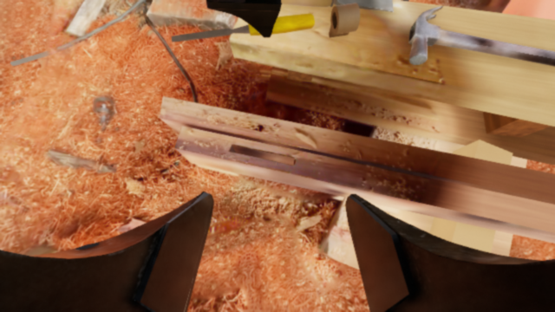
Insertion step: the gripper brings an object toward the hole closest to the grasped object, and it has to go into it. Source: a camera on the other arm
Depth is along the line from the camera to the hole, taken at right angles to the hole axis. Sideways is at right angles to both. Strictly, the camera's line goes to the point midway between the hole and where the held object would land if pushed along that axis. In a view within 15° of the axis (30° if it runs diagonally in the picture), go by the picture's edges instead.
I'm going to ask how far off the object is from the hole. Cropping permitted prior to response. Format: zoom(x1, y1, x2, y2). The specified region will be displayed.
zoom(260, 0, 360, 100)
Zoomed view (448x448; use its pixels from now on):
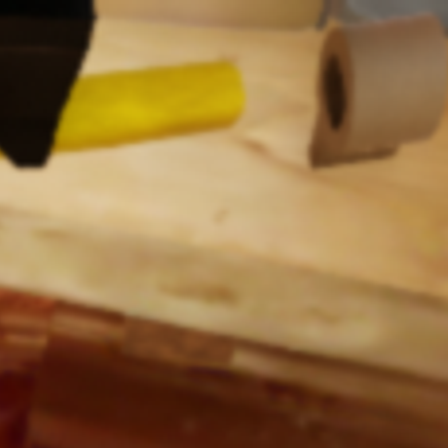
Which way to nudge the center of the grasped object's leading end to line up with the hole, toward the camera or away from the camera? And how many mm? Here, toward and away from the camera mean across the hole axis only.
Hard to tell from this view: probably between 11.0 mm toward and 8.0 mm away. I'd look again from closer, or from another side.
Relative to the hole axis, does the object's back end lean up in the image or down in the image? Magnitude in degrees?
Up, 1.0°
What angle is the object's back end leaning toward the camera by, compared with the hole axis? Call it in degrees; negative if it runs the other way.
-0.5
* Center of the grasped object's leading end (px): (241, 93)
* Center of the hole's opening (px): (334, 92)
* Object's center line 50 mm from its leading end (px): (113, 110)
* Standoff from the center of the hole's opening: 38.1 mm
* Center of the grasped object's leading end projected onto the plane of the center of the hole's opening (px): (338, 78)
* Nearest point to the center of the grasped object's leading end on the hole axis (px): (239, 106)
